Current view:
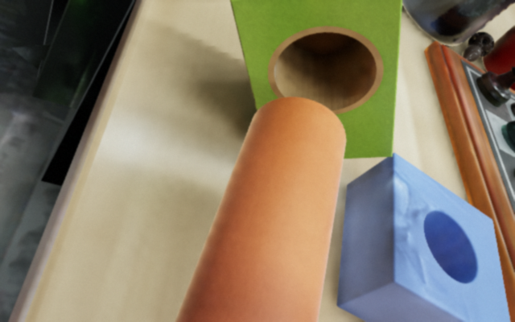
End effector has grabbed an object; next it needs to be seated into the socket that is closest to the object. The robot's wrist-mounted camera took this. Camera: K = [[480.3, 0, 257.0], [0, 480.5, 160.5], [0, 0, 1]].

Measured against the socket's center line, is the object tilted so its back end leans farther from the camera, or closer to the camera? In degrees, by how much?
Closer, 7°
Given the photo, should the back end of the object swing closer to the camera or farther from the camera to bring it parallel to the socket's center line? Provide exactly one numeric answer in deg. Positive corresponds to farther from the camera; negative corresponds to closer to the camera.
7
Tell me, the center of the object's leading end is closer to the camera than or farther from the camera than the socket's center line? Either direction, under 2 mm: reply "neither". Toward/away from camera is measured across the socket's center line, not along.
Farther
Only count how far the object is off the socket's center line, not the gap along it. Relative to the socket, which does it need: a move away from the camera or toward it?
toward
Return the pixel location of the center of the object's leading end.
(297, 135)
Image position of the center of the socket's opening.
(324, 75)
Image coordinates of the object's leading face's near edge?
(298, 96)
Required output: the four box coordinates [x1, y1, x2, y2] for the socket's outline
[274, 32, 376, 111]
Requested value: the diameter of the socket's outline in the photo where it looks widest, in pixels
102 px
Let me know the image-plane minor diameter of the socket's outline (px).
79 px
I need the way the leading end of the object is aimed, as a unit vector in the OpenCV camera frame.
[0.23, -0.68, 0.69]
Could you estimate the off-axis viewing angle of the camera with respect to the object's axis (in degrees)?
42°
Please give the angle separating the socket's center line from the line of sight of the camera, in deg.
41°
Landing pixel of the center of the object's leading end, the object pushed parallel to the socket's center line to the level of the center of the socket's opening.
(299, 88)
